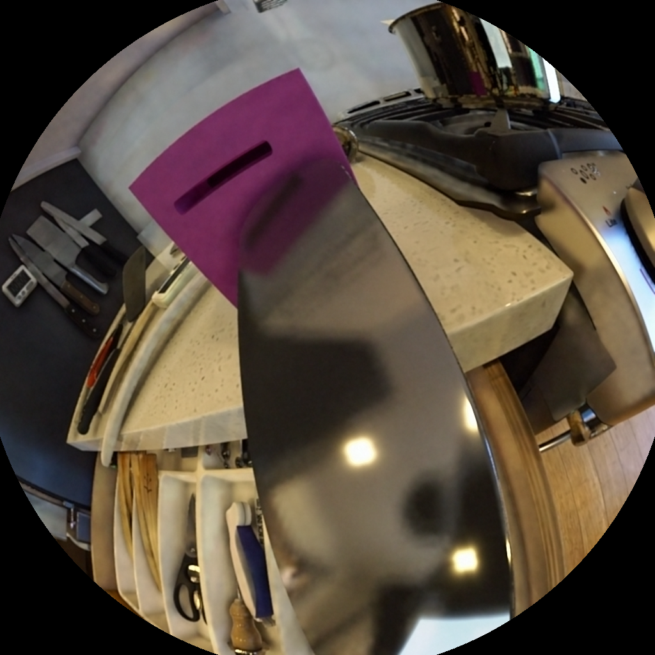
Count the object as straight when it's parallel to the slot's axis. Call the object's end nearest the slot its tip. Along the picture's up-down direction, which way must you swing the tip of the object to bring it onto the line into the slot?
Downward
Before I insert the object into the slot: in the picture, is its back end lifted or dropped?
Dropped
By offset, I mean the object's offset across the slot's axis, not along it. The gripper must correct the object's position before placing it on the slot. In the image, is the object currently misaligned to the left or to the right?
To the right
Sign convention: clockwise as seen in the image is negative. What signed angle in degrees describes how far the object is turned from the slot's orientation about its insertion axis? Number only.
11
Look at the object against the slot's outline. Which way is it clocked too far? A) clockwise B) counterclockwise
B
